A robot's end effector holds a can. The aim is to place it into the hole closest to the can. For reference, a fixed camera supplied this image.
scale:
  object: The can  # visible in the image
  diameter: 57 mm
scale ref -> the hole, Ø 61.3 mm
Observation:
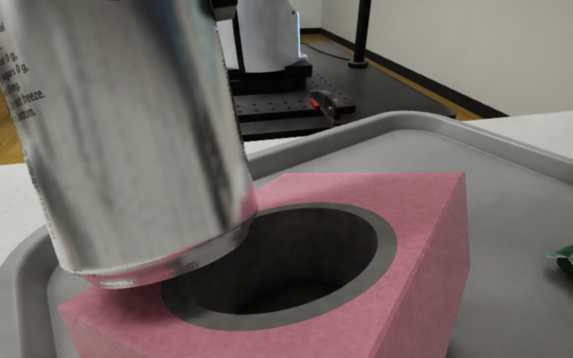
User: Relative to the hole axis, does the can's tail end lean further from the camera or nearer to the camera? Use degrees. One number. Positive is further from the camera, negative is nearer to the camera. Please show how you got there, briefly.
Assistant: If it were straight, the can would be seen about 68° from end-on
It's seen about 74° from end-on
Its tail end leans 74 - 68 = 6° further from the camera, so its leading end points nearer to the camera
Answer: +6
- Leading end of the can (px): (173, 250)
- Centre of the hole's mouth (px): (277, 247)
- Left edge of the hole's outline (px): (179, 279)
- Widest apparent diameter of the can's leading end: 170 px
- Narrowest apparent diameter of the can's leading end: 45 px
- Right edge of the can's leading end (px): (248, 229)
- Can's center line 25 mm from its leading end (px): (152, 172)
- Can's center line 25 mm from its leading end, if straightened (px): (148, 174)
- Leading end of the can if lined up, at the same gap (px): (273, 229)
